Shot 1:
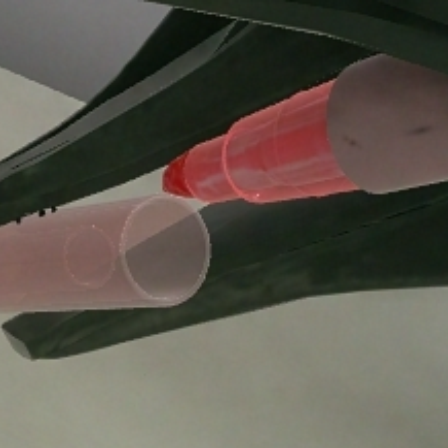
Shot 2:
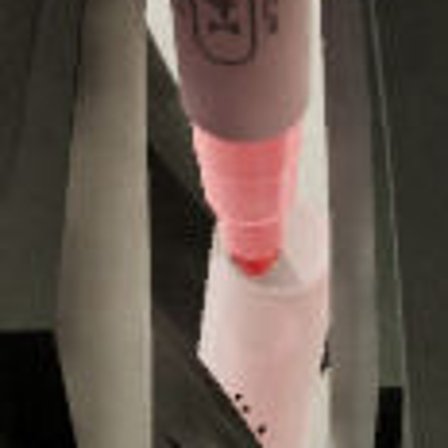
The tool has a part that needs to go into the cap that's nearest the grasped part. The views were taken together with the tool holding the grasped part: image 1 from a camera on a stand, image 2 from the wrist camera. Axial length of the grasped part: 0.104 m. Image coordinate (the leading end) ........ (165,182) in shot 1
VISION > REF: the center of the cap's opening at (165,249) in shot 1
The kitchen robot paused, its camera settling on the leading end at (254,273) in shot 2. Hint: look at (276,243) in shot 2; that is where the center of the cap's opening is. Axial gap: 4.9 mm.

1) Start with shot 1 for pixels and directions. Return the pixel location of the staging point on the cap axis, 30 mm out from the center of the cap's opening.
(373,230)

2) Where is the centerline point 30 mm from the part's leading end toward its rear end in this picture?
(405,114)

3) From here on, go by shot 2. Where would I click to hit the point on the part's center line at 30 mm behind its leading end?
(243,67)

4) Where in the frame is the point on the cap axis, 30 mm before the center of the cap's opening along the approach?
(306,45)

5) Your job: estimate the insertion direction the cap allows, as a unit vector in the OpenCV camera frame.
[-0.11, 0.57, 0.82]

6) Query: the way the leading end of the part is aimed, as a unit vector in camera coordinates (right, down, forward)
[0.00, 0.58, 0.82]

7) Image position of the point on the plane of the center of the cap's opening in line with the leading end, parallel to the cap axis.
(250,302)

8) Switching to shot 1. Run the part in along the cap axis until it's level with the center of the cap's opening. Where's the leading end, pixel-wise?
(138,187)

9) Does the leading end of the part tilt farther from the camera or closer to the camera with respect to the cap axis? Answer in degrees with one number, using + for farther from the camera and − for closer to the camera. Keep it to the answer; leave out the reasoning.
-5.0

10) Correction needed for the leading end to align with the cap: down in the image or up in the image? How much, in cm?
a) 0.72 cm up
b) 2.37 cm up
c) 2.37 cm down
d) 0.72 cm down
d

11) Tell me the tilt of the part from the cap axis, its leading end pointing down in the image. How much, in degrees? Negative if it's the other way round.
3.7

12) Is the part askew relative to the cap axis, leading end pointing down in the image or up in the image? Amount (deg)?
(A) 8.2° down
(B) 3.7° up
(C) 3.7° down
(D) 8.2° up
C

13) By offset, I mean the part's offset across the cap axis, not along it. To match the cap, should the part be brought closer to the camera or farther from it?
Farther

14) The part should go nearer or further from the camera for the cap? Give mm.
Further, 2.7 mm.
